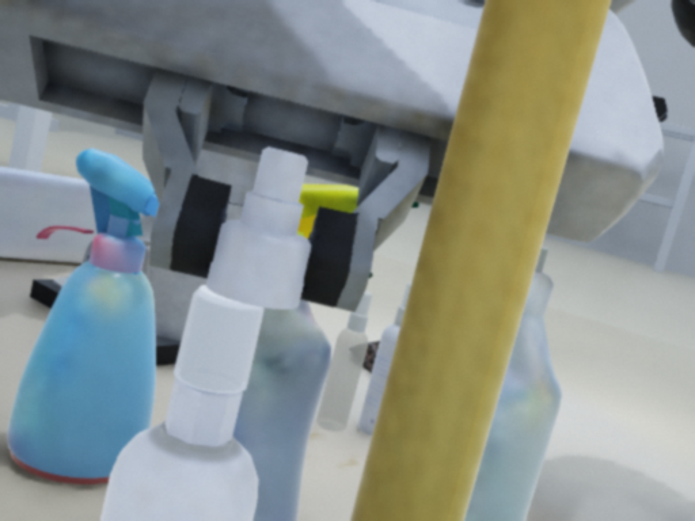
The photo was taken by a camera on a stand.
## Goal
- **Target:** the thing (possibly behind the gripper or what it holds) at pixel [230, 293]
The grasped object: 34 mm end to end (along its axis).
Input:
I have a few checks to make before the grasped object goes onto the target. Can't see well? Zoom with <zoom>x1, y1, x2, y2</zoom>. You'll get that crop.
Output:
<zoom>100, 110, 350, 360</zoom>
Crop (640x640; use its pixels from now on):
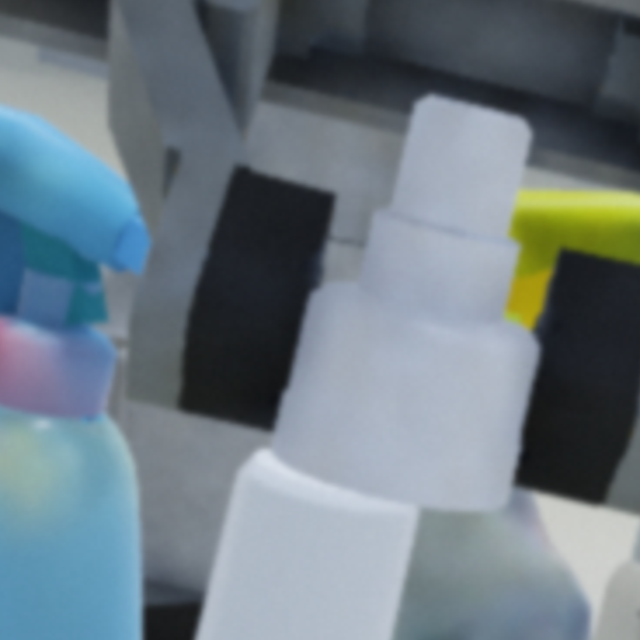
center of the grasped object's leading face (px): x=390, y=474
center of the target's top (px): x=333, y=471
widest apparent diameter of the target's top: 174 px
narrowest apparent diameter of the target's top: 37 px
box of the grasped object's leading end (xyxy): [271, 439, 506, 511]
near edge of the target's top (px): x=327, y=490
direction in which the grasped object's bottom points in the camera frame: [-0.24, 0.96, 0.14]
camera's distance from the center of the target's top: 19.2 cm
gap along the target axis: 3 mm
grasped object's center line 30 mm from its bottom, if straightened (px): x=467, y=151
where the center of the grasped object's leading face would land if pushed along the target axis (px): x=383, y=503

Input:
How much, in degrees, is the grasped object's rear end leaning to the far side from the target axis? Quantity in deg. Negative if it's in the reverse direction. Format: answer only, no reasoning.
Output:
0

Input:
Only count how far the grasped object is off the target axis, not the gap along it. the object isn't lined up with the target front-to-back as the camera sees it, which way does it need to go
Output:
back, away from the camera

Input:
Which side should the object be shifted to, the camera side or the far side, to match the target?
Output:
The far side, 8 mm.
